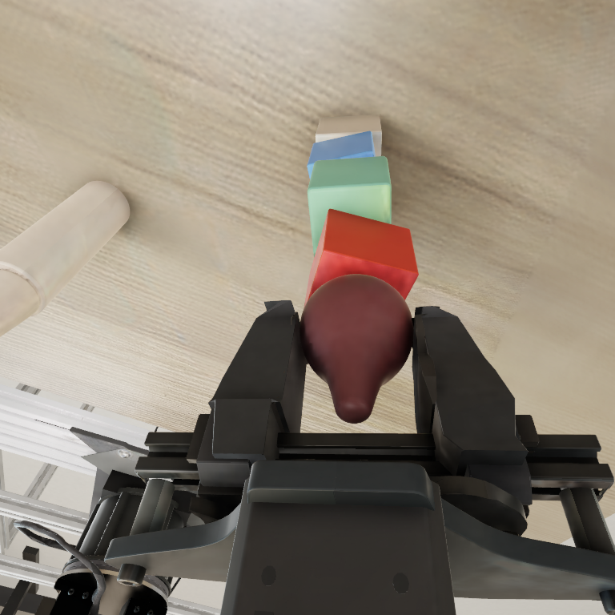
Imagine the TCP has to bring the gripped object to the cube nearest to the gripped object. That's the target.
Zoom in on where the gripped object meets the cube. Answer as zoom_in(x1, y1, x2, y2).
zoom_in(190, 130, 490, 430)
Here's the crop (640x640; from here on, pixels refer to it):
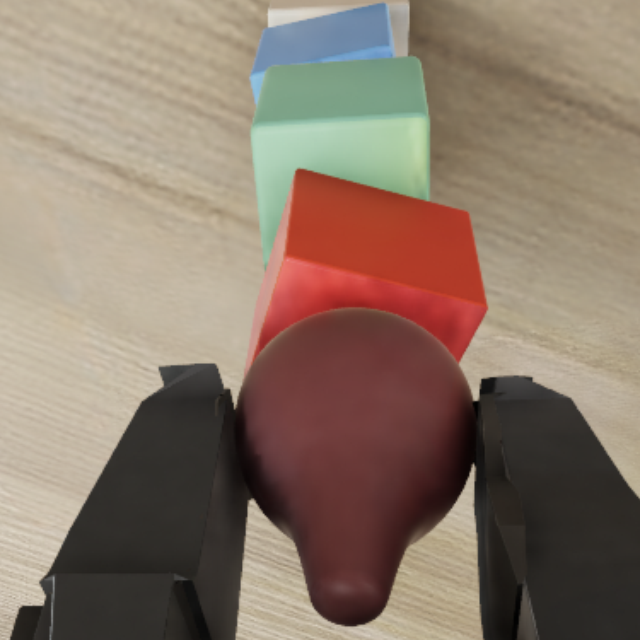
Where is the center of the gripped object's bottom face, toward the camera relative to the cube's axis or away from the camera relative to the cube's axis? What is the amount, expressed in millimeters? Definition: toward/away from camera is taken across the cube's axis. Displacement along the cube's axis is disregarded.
0 mm
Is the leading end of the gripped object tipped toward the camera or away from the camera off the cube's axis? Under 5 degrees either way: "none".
none
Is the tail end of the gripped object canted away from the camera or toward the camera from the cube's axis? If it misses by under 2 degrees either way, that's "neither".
Toward
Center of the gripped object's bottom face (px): (355,391)
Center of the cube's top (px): (355,362)
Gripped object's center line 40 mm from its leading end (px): (348,604)
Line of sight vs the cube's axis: 36 degrees
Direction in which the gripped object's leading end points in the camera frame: [0.11, -0.56, 0.82]
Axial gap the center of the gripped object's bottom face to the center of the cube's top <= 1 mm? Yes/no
No
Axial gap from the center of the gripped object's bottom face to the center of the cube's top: 7 mm
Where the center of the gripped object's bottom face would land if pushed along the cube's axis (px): (355,363)
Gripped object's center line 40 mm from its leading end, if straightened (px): (352,616)
